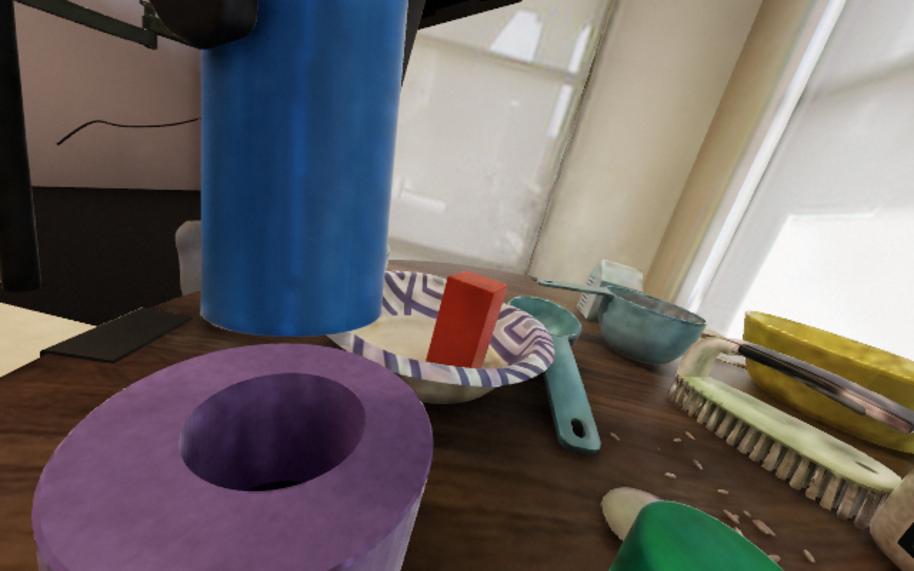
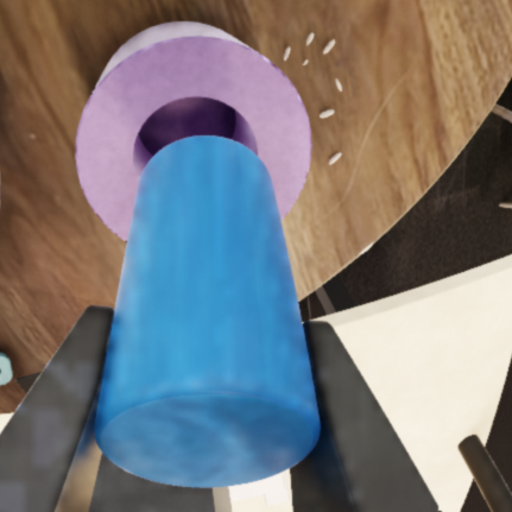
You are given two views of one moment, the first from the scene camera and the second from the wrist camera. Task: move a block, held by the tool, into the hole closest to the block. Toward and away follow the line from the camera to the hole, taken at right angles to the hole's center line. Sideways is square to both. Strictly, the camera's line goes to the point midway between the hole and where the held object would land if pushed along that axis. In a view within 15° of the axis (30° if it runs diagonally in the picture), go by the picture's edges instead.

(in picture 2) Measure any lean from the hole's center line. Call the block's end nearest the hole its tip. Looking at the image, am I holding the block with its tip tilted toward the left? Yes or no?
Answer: No
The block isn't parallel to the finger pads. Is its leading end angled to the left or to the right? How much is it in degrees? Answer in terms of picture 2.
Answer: 0.7° left
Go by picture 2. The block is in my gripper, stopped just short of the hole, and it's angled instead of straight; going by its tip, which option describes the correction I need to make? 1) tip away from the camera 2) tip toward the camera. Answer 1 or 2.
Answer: 1
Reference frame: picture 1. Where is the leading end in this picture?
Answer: (300, 313)
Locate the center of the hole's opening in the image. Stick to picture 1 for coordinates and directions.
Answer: (284, 419)
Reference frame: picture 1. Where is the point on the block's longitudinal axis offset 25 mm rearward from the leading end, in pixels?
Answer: (306, 177)
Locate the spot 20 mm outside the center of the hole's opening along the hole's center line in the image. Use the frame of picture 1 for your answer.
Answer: (295, 334)
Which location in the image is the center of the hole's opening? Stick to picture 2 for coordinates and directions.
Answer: (196, 157)
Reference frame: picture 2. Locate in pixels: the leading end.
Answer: (205, 193)
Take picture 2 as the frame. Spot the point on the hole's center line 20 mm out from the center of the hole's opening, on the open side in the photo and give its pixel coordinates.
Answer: (203, 187)
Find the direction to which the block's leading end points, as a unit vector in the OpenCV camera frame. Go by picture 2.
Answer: [0.03, -0.57, 0.82]
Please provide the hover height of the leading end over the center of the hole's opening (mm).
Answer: 24.7
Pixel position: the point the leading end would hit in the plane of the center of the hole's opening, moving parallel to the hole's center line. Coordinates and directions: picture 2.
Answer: (195, 155)
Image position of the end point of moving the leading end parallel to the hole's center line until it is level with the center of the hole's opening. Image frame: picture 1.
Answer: (287, 419)
